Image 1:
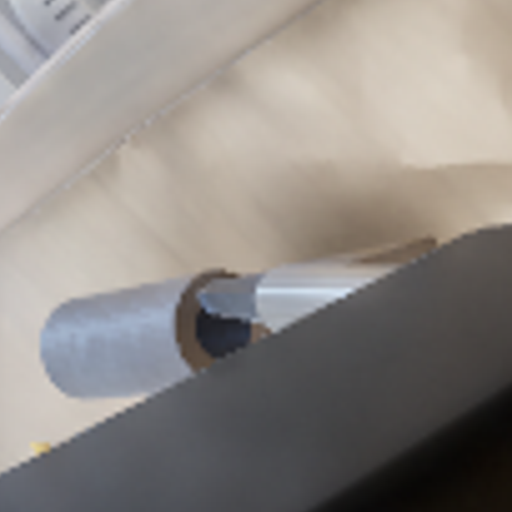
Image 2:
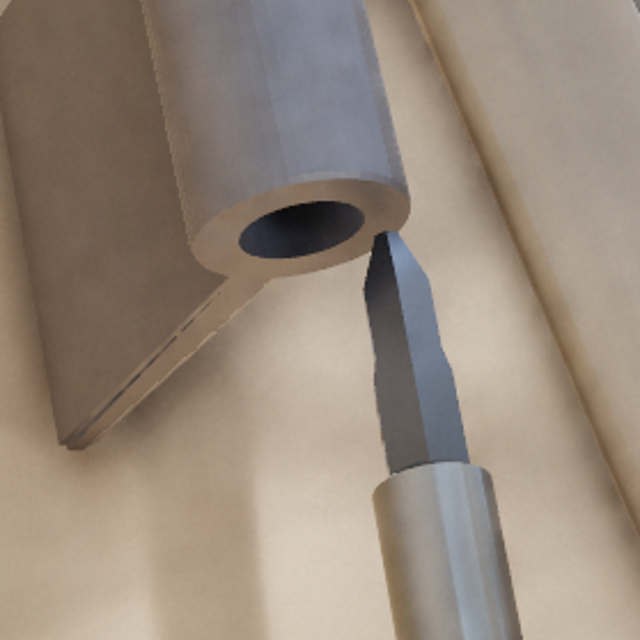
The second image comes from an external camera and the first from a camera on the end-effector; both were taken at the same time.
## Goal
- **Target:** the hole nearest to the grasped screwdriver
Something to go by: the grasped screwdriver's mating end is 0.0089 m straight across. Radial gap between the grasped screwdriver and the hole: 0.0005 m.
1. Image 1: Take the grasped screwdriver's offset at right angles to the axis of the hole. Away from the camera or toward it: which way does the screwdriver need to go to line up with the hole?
away
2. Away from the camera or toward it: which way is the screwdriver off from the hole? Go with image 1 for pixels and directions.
toward
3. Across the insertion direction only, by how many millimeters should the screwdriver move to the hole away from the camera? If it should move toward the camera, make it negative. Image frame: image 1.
+3.8 mm
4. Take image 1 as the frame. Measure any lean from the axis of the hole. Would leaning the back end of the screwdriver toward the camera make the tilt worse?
Yes
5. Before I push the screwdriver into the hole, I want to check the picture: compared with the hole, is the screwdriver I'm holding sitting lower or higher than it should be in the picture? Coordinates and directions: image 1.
higher
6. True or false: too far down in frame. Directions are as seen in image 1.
False
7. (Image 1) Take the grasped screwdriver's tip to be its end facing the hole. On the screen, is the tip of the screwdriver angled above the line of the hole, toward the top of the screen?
Yes
